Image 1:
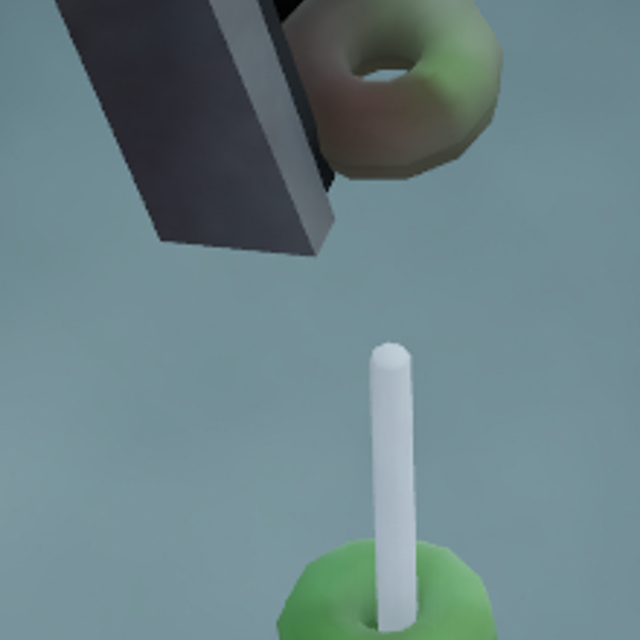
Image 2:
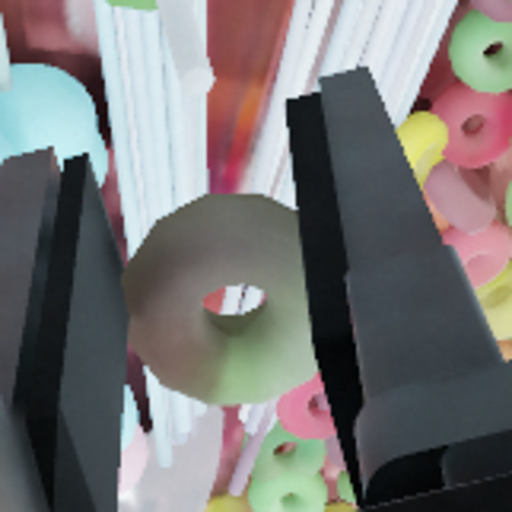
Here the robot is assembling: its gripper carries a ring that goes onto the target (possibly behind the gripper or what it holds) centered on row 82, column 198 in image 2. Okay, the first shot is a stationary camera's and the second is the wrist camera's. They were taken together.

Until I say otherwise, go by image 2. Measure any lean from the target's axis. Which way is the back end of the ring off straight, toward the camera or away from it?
Toward the camera, by 3.1°.
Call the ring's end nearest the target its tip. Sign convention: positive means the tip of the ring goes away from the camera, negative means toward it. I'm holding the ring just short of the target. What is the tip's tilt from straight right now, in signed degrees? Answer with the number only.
3.1
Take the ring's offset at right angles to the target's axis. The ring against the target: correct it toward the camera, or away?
toward the camera
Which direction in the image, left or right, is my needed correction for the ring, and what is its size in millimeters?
Right, 2.2 mm
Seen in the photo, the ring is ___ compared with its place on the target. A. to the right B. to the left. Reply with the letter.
B
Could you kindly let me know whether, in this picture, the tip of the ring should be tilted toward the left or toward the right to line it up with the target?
The tip should be tilted toward the left.
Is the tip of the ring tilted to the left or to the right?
The tip is tilted to the right.
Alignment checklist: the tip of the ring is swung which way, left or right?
right
